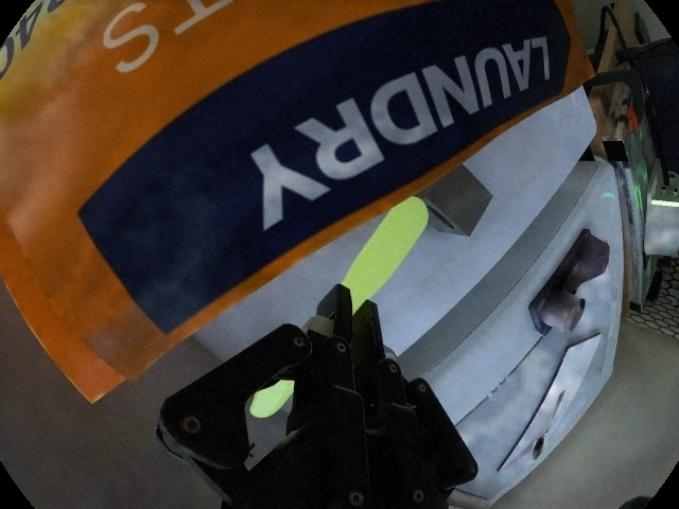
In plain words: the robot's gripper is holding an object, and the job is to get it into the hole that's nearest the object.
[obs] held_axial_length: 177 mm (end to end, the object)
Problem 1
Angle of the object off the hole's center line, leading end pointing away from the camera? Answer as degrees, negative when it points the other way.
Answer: -4

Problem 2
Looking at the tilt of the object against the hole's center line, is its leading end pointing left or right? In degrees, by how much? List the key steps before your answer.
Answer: Leading end at (421, 200)
50 mm back along its center line: (366, 274)
If it were straight, that would be at (368, 276)
The difference has a component of 3.8 px left
At about 1.87 px/mm, that's 3.8 / 1.87 = 2.0 mm
Its rear end leans asin(2.0 / 50) = 2° that way, so its leading end points right
Answer: Right, 2 degrees
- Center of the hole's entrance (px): (440, 217)
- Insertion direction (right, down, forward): [0.58, -0.82, -0.04]
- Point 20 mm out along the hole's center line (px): (422, 245)
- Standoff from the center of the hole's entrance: 2.4 mm
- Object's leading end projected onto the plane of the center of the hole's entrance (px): (423, 196)
